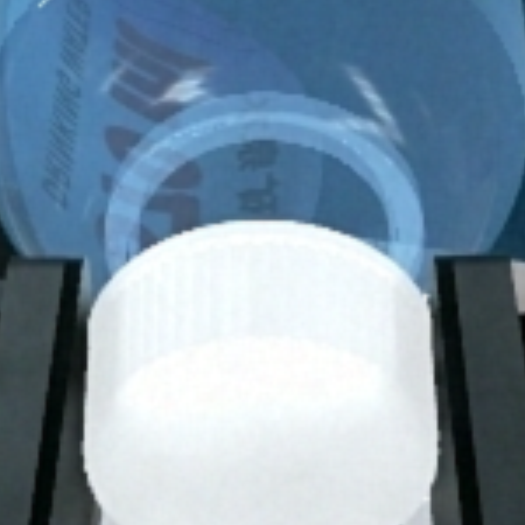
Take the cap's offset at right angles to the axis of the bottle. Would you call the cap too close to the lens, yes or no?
Yes
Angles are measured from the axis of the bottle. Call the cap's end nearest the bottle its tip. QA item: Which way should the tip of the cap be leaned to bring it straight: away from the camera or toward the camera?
The tip should be leaned 5° away from the camera.
